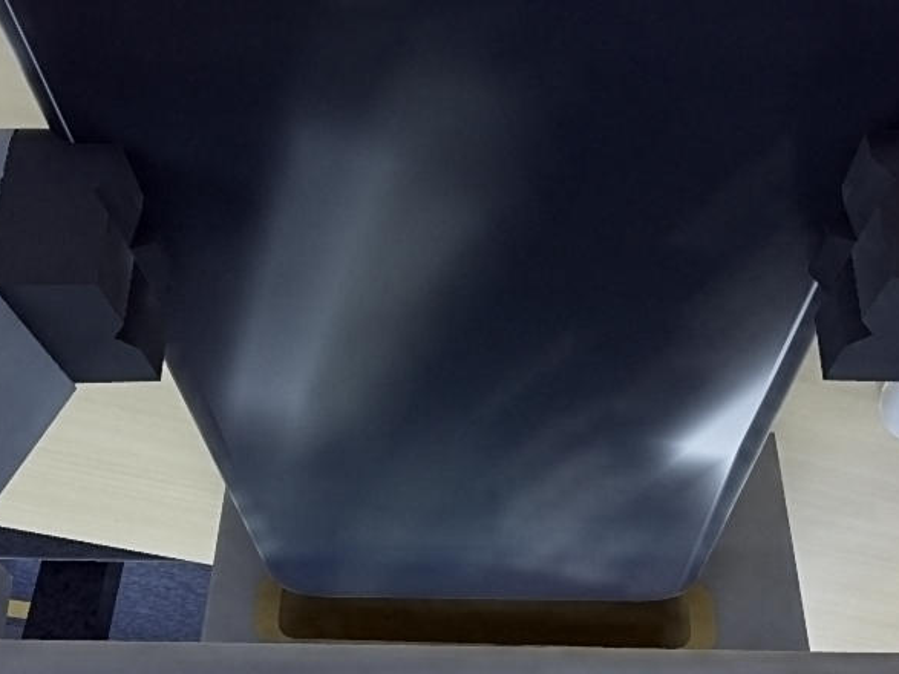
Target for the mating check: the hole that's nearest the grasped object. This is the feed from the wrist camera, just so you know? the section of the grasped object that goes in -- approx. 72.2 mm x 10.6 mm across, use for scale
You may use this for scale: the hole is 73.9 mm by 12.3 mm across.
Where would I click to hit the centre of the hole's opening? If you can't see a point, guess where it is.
(482,611)

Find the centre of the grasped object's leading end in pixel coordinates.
(482,575)

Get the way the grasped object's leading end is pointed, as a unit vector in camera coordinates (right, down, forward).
[0.06, 0.47, 0.88]

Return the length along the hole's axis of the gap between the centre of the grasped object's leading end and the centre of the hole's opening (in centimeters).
0.75

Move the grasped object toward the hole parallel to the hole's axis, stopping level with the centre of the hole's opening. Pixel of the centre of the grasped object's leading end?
(481,593)

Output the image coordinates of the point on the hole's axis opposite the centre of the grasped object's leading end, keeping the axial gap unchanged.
(483,594)

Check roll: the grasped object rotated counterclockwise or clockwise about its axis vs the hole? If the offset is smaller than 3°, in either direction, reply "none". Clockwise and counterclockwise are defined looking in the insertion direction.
none

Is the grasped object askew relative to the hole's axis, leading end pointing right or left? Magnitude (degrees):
1° right

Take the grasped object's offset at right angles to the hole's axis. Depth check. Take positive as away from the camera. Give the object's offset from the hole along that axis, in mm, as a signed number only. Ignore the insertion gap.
+3.6

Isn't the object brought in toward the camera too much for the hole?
No

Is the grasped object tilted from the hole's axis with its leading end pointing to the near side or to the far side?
far side
